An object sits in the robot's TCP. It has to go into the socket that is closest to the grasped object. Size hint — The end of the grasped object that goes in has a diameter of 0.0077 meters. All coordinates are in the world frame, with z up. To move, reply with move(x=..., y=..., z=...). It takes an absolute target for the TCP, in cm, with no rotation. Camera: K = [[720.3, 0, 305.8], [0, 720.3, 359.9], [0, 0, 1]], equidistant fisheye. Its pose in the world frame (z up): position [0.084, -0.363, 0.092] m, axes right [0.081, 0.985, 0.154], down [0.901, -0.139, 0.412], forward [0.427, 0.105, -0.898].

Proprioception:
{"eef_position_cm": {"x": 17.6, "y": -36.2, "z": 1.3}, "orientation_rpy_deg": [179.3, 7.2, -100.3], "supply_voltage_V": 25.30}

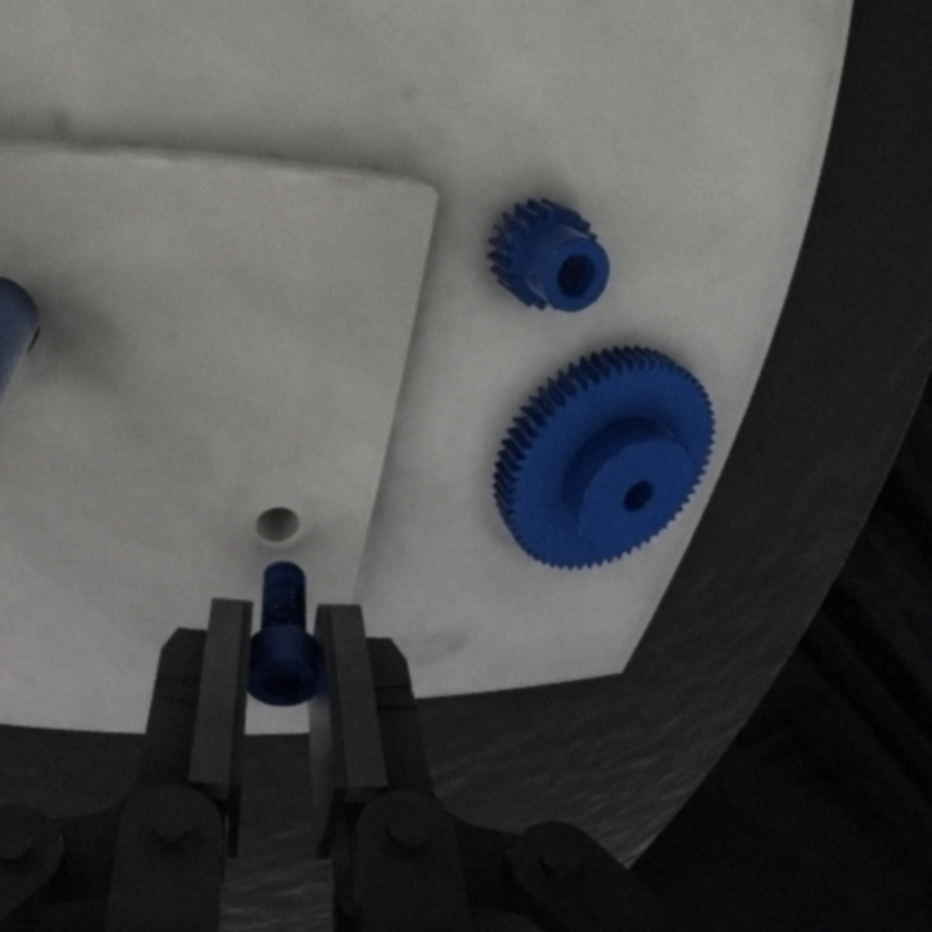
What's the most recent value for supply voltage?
25.30 V
